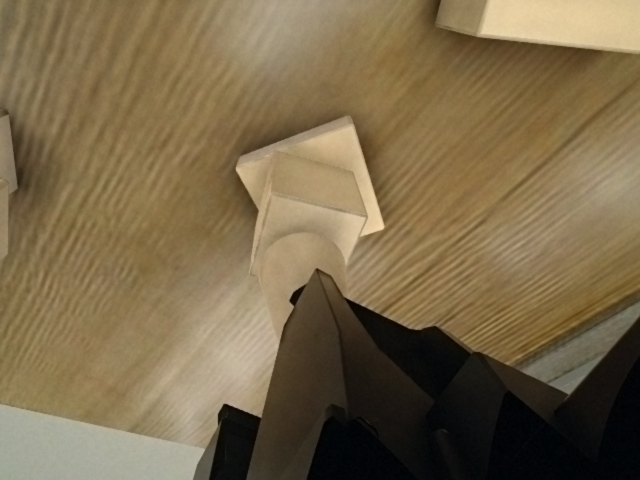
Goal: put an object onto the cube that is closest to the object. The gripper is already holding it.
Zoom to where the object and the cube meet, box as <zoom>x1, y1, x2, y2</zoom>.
<zoom>210, 100, 460, 350</zoom>
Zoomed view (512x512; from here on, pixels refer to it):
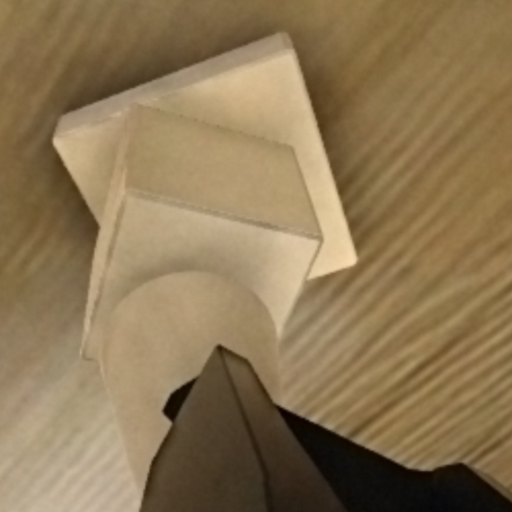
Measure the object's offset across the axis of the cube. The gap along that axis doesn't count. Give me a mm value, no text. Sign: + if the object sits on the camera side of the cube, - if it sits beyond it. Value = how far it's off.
-1.0
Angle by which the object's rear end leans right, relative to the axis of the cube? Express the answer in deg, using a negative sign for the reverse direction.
4
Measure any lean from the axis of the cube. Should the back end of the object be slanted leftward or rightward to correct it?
It should be slanted leftward.
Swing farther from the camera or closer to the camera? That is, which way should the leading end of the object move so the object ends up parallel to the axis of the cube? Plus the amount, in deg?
closer, 12°
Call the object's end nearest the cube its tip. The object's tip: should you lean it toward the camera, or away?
toward
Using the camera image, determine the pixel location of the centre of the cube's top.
(197, 302)
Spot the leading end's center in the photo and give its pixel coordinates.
(189, 351)
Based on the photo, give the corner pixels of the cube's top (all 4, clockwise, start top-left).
(121, 188), (329, 237), (257, 392), (78, 361)
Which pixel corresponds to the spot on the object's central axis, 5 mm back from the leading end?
(193, 370)
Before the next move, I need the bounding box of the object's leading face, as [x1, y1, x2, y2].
[99, 269, 277, 424]
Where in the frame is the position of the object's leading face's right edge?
(277, 342)
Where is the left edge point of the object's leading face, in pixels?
(99, 360)
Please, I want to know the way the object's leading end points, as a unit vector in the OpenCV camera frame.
[-0.14, -0.42, 0.90]
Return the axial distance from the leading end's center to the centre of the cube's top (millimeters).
9.4 mm
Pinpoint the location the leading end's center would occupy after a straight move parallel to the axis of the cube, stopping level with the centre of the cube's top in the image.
(187, 308)
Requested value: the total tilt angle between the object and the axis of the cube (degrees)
12°
